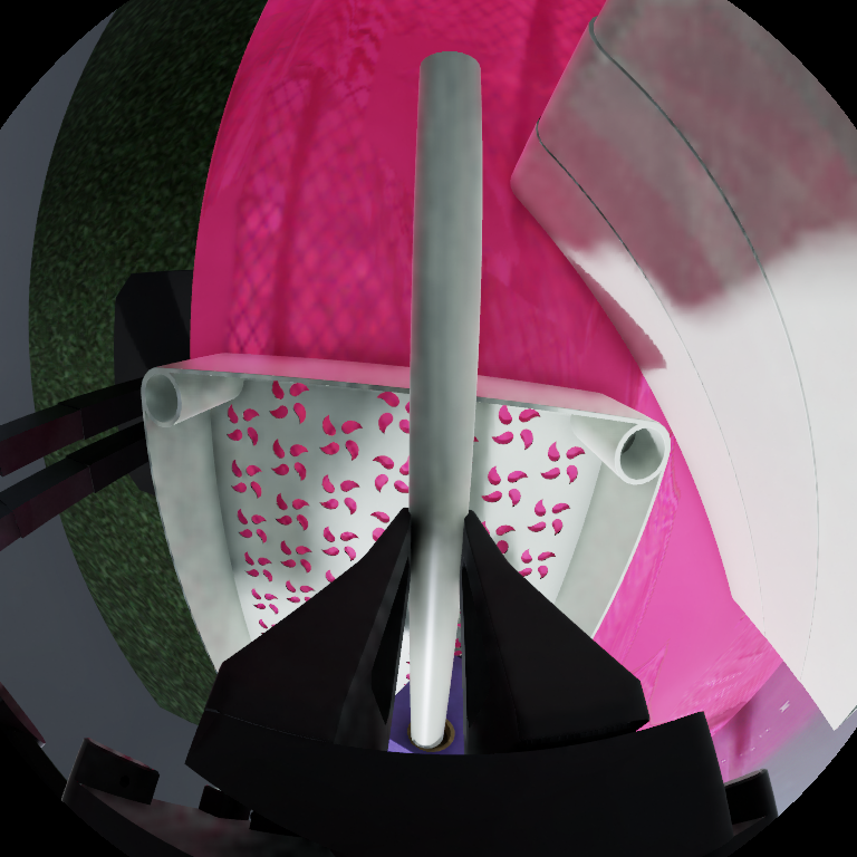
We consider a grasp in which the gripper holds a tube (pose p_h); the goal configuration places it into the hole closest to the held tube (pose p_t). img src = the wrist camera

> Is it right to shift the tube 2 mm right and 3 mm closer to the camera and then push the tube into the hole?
Not yet. That move goes the wrong way. Swing the tube's back end 4.5° right, pivoting on its leading end. Shift the tube 2 mm right and 3 mm farther from the camera. Then slide it straight in.
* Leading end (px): [427, 735]
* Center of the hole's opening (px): [431, 732]
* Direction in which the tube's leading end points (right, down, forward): [-0.02, 0.96, 0.28]
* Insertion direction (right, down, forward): [-0.10, 0.95, 0.29]
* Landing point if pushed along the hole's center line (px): [426, 736]
